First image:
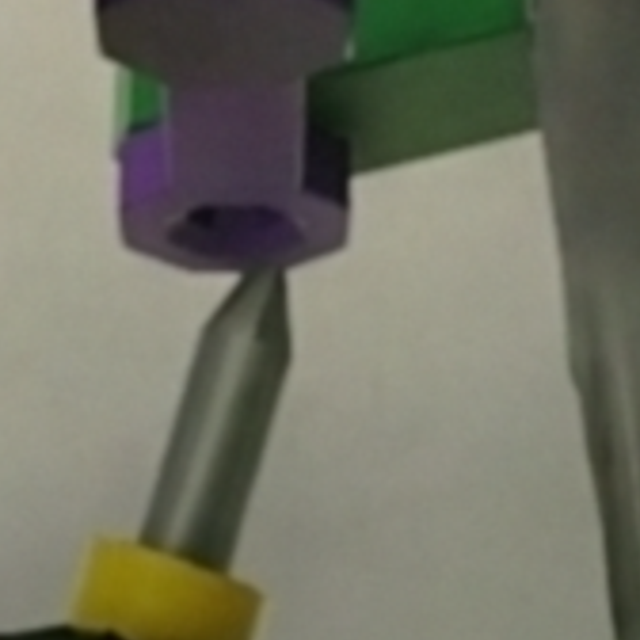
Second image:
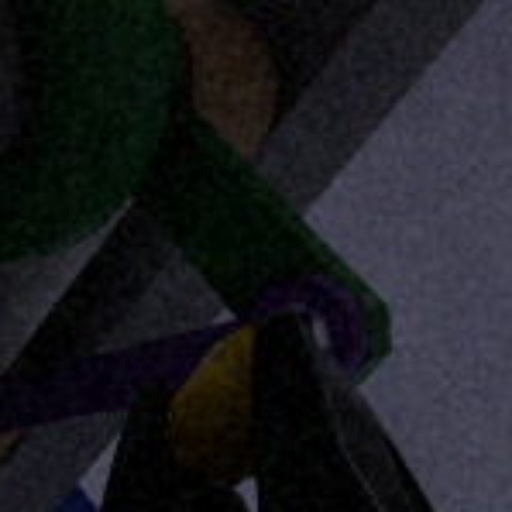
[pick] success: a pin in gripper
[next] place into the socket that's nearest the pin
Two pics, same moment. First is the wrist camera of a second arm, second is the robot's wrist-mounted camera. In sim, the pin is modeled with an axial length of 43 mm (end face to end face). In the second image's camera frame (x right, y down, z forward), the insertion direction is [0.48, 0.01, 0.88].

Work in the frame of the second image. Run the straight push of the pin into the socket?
Not yet. Tilt the pin's rear end 16.7 deg up in the image and 13.5 deg away from the camera, pivoting on its leading end. Shift the pin 2.8 mm down in the image and 1.0 mm away from the camera. Then slide it straight in.
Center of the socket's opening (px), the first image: (234, 230)
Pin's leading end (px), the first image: (270, 264)
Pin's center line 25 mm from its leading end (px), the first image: (169, 607)
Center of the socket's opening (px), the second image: (297, 337)
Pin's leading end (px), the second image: (293, 319)
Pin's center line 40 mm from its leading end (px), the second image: (226, 425)
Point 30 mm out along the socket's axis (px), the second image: (189, 358)
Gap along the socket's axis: 2.3 mm
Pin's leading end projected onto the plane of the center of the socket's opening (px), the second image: (300, 318)
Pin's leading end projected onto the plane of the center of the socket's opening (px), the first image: (270, 236)
